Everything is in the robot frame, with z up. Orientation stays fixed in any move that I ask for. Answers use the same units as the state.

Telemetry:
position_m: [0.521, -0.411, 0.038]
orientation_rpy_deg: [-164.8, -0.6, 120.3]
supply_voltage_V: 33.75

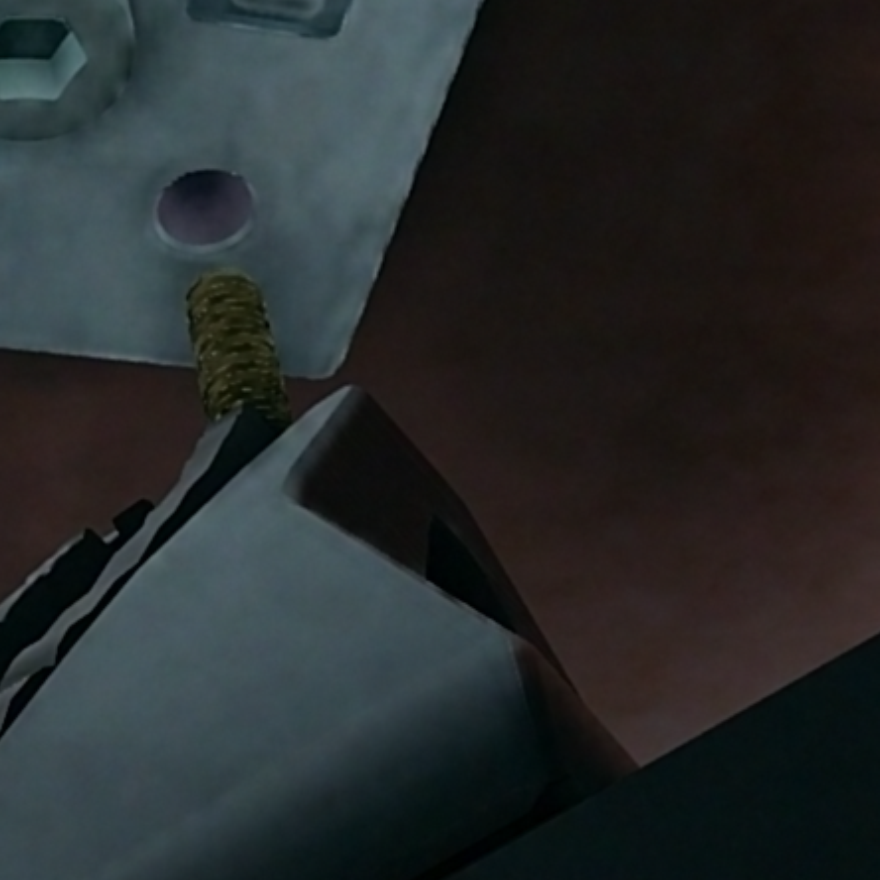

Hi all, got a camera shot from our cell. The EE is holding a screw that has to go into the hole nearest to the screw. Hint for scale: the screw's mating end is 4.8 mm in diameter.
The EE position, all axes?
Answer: [0.521, -0.411, 0.038]

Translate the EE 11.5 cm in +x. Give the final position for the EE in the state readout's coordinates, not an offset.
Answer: [0.636, -0.411, 0.038]

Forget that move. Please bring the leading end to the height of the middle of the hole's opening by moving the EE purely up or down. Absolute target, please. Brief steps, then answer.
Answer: Now at [0.521, -0.411, 0.038]
Move by [0.000, 0.000, -0.013]
x: 0.521 + 0.000 = 0.521
y: -0.411 + 0.000 = -0.411
z: 0.038 - 0.013 = 0.025
Answer: [0.521, -0.411, 0.025]
